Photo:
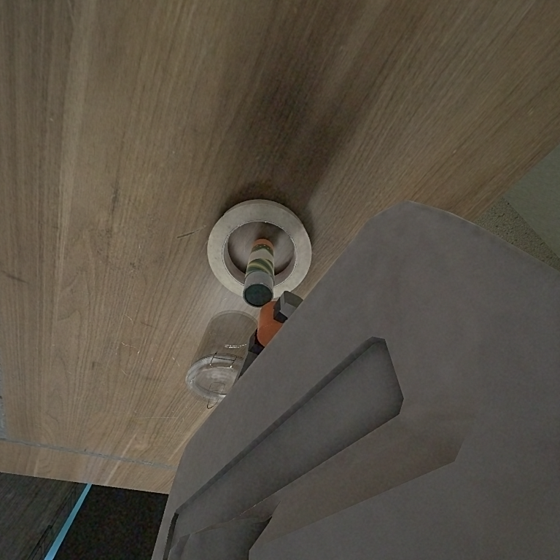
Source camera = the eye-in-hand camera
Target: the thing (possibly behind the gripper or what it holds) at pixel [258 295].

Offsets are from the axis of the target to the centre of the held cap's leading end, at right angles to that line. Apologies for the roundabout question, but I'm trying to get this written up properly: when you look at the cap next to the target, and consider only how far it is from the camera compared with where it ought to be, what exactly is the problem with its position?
It's too far from the camera
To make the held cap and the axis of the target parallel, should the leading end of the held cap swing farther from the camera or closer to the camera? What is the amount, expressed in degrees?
2° closer
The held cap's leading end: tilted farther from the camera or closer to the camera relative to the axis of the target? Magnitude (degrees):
2° farther
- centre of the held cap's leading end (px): (276, 314)
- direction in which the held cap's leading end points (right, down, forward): [0.00, -0.48, 0.88]
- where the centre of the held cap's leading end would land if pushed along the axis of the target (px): (276, 308)
